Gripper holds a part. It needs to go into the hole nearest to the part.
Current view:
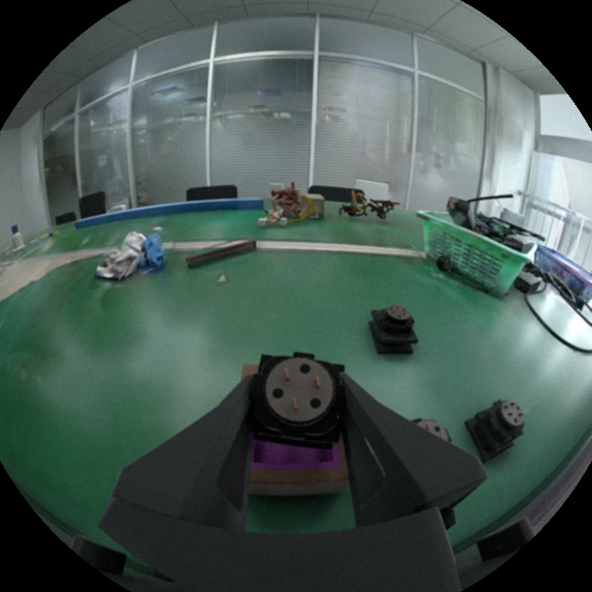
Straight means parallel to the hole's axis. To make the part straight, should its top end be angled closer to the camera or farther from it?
It should be angled farther from the camera.

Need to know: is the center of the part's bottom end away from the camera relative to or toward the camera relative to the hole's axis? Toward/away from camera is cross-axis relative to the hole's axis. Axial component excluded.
away

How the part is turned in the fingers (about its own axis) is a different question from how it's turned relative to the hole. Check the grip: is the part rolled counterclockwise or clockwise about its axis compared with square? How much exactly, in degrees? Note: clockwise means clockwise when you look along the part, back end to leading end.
clockwise, 9 deg

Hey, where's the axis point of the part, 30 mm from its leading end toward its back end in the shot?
[298, 392]

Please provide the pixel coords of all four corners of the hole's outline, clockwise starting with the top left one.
[255, 393], [324, 393], [333, 461], [249, 462]

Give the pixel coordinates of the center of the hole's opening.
[290, 426]

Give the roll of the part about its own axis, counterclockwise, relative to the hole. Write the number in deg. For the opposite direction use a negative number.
-9

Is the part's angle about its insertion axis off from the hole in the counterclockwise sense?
No.

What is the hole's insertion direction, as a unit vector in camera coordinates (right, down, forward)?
[-0.04, 0.86, 0.51]

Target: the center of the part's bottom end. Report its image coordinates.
[296, 405]

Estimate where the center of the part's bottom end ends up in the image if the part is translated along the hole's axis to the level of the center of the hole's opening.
[295, 421]
